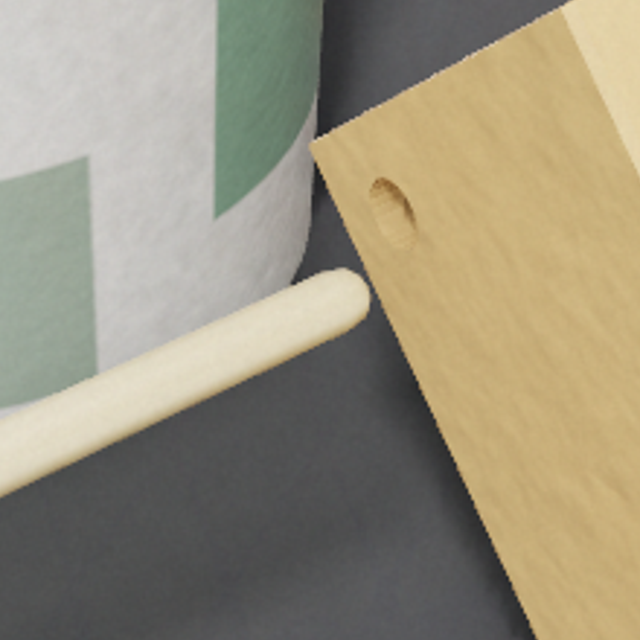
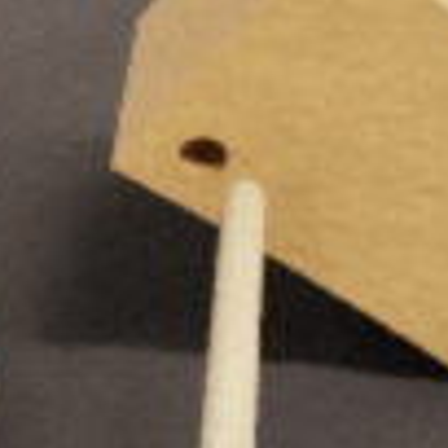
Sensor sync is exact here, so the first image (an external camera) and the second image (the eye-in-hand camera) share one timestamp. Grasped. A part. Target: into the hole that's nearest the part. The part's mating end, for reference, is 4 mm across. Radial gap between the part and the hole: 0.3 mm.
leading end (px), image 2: [244, 188]
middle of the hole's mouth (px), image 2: [203, 157]
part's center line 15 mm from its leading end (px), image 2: [237, 290]
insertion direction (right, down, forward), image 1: [0.85, -0.35, 0.39]
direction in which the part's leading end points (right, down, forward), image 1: [0.86, -0.37, 0.36]
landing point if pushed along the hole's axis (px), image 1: [434, 256]
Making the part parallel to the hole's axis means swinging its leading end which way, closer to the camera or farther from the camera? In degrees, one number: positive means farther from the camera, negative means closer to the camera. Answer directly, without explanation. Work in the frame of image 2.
2
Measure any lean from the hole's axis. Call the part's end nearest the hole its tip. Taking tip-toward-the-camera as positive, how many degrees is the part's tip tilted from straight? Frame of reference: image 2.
2 degrees
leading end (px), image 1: [360, 289]
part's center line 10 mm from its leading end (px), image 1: [218, 356]
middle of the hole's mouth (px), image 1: [394, 215]
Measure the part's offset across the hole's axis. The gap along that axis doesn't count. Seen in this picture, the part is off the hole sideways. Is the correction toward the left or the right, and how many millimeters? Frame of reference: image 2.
Toward the left, 4 mm
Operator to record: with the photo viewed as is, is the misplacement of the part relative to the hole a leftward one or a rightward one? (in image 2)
Rightward
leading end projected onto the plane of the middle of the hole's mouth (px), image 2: [246, 157]
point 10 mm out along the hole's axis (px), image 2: [197, 215]
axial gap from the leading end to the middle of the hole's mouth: 5 mm
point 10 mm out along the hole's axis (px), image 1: [256, 276]
